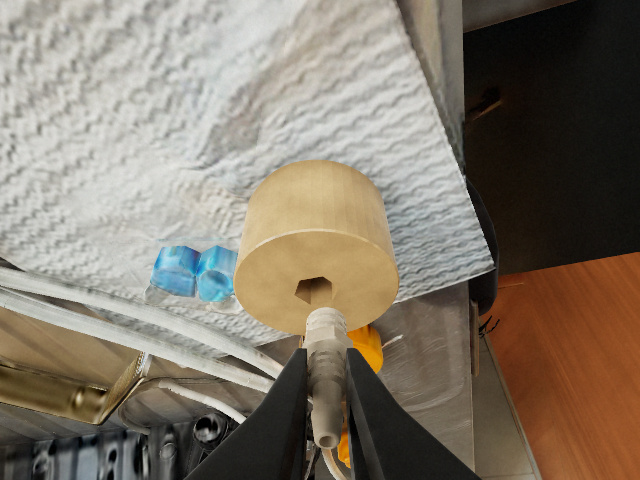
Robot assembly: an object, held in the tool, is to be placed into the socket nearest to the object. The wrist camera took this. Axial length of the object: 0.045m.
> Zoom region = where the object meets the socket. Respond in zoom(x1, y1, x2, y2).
zoom(210, 150, 540, 480)
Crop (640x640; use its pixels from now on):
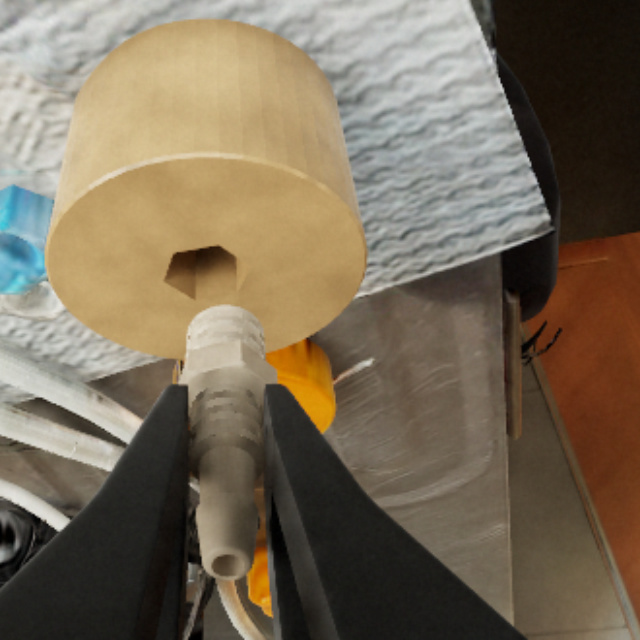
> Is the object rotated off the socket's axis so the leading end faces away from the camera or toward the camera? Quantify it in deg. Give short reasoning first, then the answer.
If it were straight, the object would be seen about 56° from end-on
It's seen about 38° from end-on
Its back end leans 56 - 38 = 18° toward the camera, so its leading end points away from the camera
Answer: Away, 18°
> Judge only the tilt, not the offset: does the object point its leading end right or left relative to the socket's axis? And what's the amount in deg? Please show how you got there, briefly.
Leading end at x=225, y=334
30 mm back along its center line: x=226, y=470
If it were straight, that would be at x=229, y=508
The difference has a component of 2.9 px left
At about 7.07 px/mm, that's 2.9 / 7.07 = 0.4 mm
Its back end leans asin(0.4 / 30) = 1° that way, so its leading end points right
Answer: Right, 1°
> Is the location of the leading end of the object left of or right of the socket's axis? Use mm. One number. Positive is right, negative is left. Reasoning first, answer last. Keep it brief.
Leading end at x=225, y=334, socket at x=206, y=273
Gap along the axis ≈ 17.8 mm
Pushed straight in, it lands at x=223, y=256
Its miss has a component of 17.3 px right
Scale that way ≈ 5.16 px/mm
Offset = 17.3 / 5.16 = 3.4 mm
Answer: 3.4
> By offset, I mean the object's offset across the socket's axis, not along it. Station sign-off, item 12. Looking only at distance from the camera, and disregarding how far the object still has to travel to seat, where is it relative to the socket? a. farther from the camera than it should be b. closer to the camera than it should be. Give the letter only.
b
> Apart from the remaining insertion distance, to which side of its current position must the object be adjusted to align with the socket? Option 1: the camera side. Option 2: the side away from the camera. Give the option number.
2
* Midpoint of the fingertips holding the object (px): x=226, y=416
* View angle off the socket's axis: 51°
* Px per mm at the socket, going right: 5.1
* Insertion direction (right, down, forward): [-0.01, -0.69, 0.73]
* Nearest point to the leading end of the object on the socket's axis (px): x=206, y=351
